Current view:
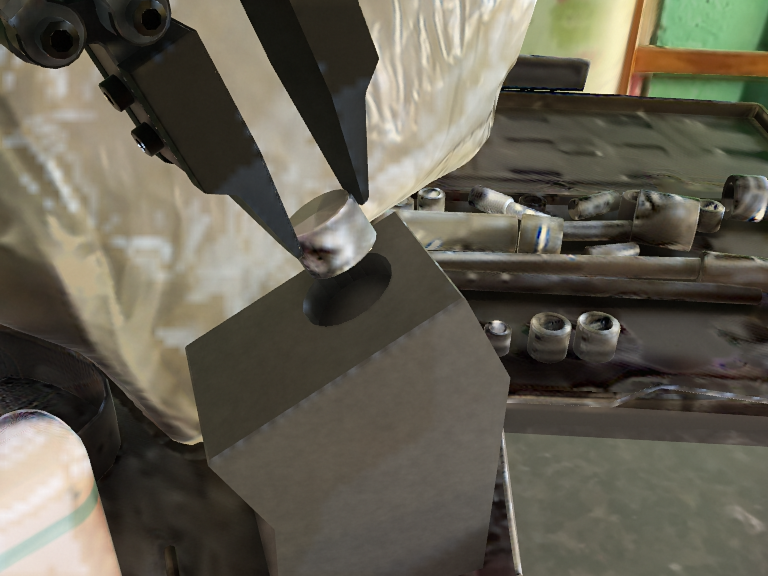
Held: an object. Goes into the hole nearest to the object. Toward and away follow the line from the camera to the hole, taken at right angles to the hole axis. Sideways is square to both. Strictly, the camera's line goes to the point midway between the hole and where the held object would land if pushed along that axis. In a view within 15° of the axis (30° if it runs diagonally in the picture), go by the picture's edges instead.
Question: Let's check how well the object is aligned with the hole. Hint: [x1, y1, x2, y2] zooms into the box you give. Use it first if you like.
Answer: [250, 190, 420, 360]
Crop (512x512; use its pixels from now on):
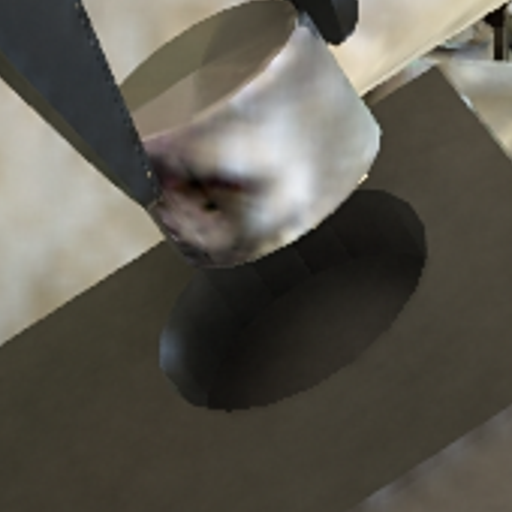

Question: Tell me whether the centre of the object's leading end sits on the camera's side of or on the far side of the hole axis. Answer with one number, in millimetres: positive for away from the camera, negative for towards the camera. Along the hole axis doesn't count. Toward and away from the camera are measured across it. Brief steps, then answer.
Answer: Leading end at (280, 193), hole at (290, 295)
Gap along the axis ≈ 5.0 mm
Pushed straight in, it lands at (310, 239)
Its miss has a component of 35.5 px away from the camera
Scale that way ≈ 7.3 px/mm
Offset = 35.5 / 7.3 = 4.9 mm
Answer: 4.9

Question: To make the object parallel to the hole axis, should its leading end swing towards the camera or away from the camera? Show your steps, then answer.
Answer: If it were straight, the object would be seen about 58° from end-on
It's seen about 66° from end-on
Its back end leans 66 - 58 = 8° away from the camera, so its leading end points towards the camera
Answer: Away

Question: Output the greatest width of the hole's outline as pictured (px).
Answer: 302 px

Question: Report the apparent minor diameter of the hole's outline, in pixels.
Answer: 170 px

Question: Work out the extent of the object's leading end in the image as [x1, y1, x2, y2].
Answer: [179, 117, 383, 273]

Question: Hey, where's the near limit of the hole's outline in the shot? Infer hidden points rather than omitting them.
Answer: (340, 371)

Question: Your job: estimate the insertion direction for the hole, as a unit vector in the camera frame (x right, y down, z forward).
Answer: [0.44, 0.68, 0.58]

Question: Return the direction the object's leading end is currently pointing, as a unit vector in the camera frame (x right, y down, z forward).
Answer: [0.48, 0.74, 0.47]

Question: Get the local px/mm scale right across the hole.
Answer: 13.3

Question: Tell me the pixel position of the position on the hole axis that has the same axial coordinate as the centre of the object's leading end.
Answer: (259, 249)
